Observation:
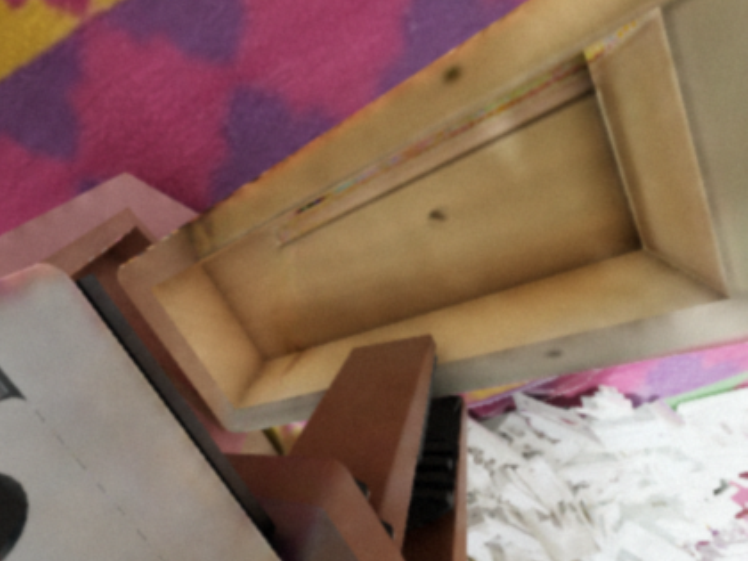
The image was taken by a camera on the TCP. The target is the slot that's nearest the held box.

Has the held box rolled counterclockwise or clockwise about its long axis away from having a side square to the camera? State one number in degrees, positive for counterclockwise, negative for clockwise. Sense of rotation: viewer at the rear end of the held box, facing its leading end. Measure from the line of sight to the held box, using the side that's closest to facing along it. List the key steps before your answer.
Across its leading end, its midline runs from [147, 260] to [244, 400]
Square to the camera, that would run from [168, 253] to [230, 417]
So it's rolled about 18° counterclockwise
Final answer: 18

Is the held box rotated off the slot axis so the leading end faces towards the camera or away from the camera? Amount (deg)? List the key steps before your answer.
If it were straight, the held box would be seen about 38° from end-on
It's seen about 44° from end-on
Its rear end leans 44 - 38 = 6° away from the camera, so its leading end points towards the camera
Final answer: 6° towards

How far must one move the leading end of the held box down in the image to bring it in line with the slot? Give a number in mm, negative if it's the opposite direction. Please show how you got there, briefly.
Leading end at [198, 334], slot at [175, 320]
Gap along the axis ≈ 12.1 mm
Pushed straight in, it lands at [182, 340]
Its miss has a component of 21.4 px down in the image
Scale that way ≈ 2.15 px/mm
Offset = 21.4 / 2.15 = 10.0 mm
Final answer: -10.0

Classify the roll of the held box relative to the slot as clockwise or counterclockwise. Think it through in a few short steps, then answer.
Across its leading end, its midline runs from [147, 260] to [244, 400]
Matched to the slot, that would run from [136, 267] to [250, 389]
So it's rolled about 10° clockwise
Final answer: Clockwise

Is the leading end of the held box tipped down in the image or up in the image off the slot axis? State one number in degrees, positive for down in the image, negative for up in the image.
1

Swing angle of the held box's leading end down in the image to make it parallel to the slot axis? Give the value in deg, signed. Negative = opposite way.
-1
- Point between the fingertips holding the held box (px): [406, 378]
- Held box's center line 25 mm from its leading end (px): [240, 317]
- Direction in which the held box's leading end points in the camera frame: [-0.81, 0.35, 0.47]
